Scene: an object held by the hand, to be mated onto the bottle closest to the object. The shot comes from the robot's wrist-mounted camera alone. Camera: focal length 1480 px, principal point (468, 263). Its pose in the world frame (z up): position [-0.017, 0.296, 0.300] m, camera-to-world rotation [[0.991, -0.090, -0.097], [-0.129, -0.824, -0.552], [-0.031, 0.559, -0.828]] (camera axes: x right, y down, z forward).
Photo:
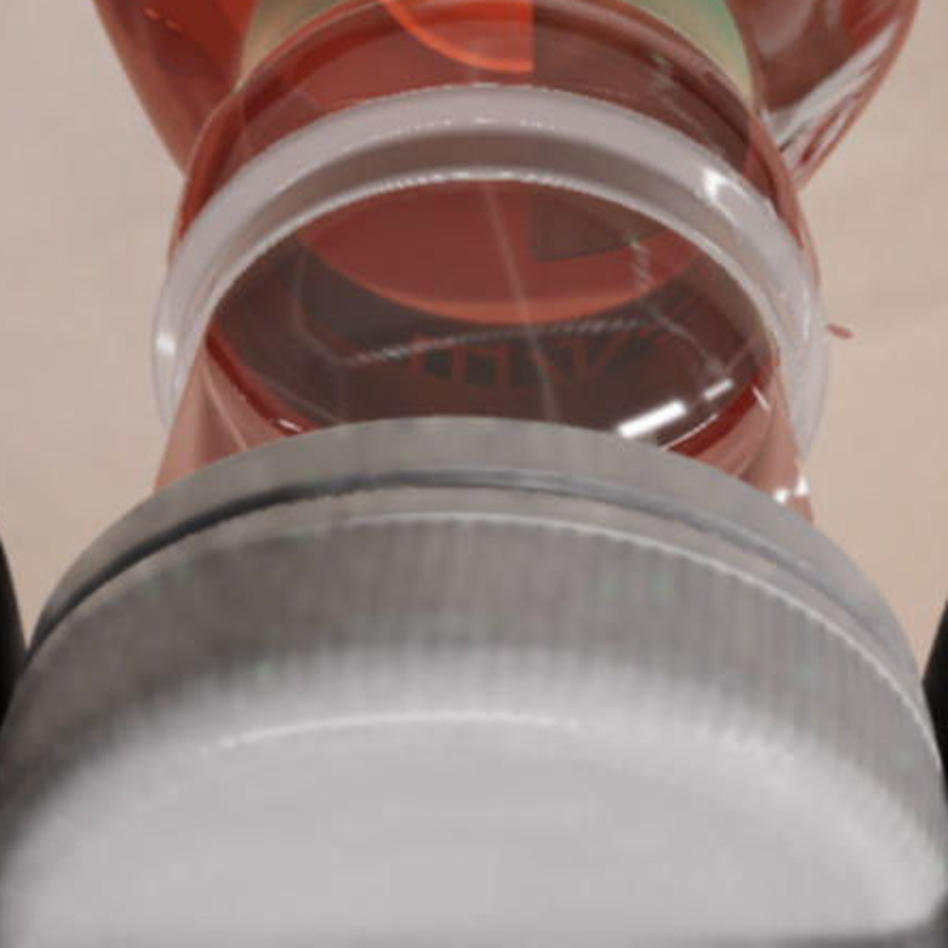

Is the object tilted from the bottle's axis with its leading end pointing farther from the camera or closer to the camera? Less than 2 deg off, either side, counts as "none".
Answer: none
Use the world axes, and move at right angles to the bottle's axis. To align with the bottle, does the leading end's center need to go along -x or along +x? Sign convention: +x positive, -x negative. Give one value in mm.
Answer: 0
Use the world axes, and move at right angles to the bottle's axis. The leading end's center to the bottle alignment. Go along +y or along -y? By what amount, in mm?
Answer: -y, 2 mm
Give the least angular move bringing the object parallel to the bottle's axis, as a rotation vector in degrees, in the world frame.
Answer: [-1, 0, 0]
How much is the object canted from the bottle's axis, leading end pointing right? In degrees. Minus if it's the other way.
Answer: 0
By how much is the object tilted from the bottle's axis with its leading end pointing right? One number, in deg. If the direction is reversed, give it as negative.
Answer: 0
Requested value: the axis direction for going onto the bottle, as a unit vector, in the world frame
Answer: [0.00, 0.00, -1.00]
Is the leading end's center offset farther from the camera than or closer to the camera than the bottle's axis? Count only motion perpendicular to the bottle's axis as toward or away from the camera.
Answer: Closer
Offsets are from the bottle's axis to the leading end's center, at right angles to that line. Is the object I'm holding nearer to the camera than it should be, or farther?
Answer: It's nearer than it should be.
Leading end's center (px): (470, 746)
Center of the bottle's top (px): (479, 565)
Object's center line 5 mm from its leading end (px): (466, 845)
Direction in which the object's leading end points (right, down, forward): [0.03, -0.58, 0.82]
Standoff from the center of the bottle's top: 13 mm
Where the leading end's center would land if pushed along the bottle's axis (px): (477, 542)
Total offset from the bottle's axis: 2 mm
